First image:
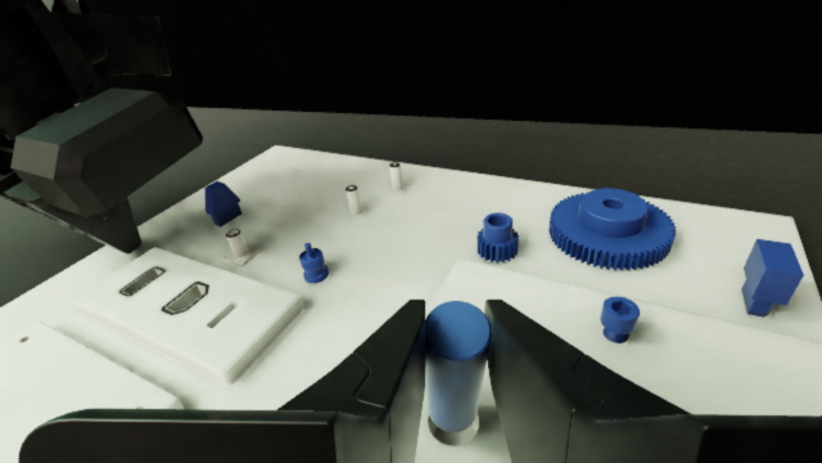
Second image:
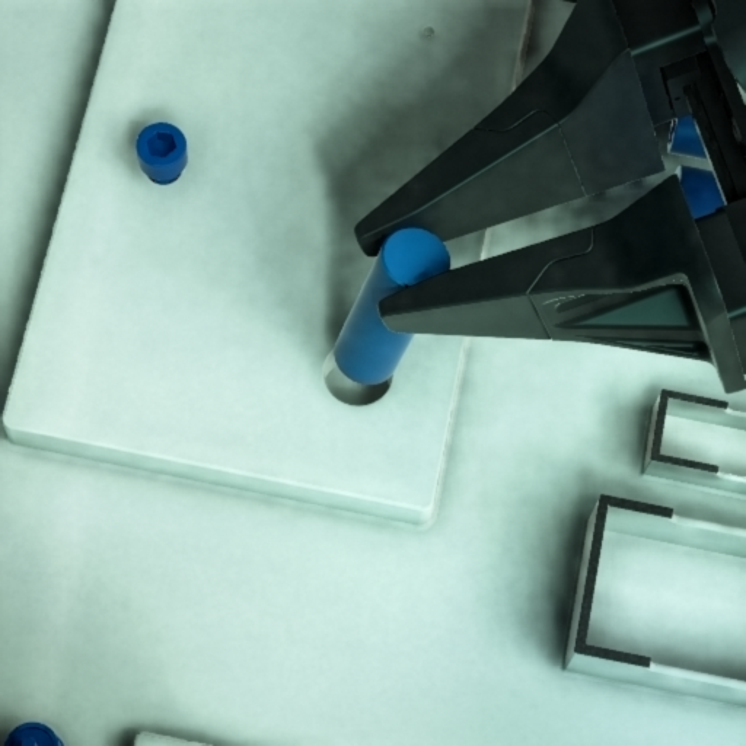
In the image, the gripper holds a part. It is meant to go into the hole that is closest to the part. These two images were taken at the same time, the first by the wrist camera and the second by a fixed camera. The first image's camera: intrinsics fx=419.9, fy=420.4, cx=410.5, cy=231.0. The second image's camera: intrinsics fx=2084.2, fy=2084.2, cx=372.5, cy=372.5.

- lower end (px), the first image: (452, 406)
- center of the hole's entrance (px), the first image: (453, 420)
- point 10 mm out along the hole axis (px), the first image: (452, 403)
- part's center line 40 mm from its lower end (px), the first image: (456, 346)
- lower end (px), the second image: (365, 356)
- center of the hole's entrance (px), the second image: (357, 372)
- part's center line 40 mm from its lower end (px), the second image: (406, 276)
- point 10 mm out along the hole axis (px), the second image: (359, 358)
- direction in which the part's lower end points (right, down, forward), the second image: [-0.23, 0.43, 0.87]
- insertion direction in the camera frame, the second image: [-0.04, 0.34, 0.94]
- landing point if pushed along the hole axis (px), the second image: (363, 371)
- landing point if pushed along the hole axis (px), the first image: (453, 424)
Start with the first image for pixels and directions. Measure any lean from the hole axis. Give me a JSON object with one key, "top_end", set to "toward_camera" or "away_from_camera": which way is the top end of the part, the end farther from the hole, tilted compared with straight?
{"top_end": "toward_camera"}
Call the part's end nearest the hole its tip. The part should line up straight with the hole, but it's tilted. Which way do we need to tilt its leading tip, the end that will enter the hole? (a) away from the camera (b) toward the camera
b
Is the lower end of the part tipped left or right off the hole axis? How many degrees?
left, 3°
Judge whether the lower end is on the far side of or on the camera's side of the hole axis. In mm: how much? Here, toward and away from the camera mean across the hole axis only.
camera's side, 1.5 mm
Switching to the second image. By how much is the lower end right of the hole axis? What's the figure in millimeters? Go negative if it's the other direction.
1.4
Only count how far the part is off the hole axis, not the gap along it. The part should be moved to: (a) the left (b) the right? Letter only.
a
